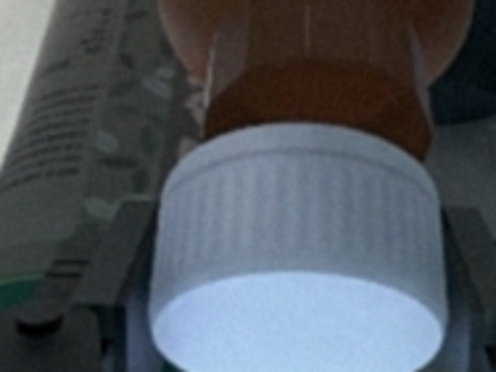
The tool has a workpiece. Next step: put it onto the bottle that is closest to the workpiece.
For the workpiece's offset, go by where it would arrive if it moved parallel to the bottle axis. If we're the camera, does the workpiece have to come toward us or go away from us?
toward us
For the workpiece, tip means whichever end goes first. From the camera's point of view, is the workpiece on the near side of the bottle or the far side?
The far side.
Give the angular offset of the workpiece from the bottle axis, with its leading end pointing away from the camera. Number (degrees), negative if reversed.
-10
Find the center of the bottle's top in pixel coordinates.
(316, 141)
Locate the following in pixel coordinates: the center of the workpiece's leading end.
(300, 197)
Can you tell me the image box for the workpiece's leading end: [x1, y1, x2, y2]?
[163, 118, 436, 263]
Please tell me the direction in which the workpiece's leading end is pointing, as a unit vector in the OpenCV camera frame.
[0.01, -0.74, 0.67]
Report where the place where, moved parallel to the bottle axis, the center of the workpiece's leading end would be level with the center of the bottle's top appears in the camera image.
(300, 167)
